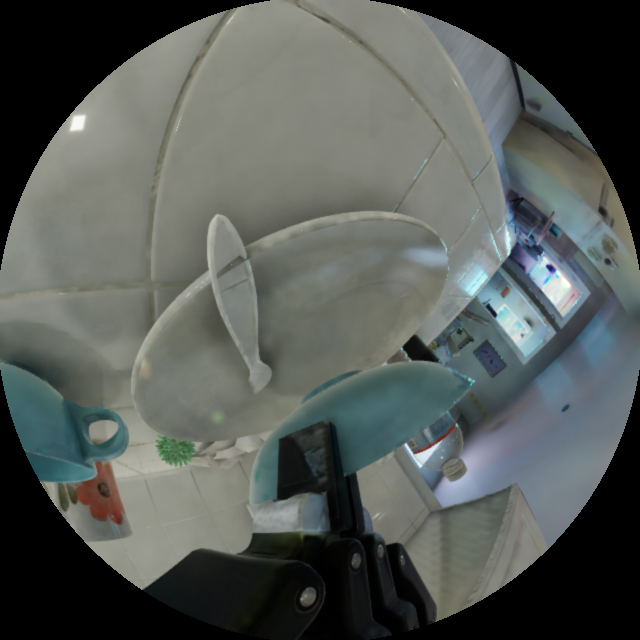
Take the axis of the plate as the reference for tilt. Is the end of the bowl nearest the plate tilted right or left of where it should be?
right

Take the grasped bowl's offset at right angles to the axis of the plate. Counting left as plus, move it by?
3.2 mm

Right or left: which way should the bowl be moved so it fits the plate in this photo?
left

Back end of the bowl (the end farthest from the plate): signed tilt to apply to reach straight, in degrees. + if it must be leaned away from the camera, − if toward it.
4°

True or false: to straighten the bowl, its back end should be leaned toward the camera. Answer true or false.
false

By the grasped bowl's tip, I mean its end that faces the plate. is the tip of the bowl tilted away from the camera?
yes
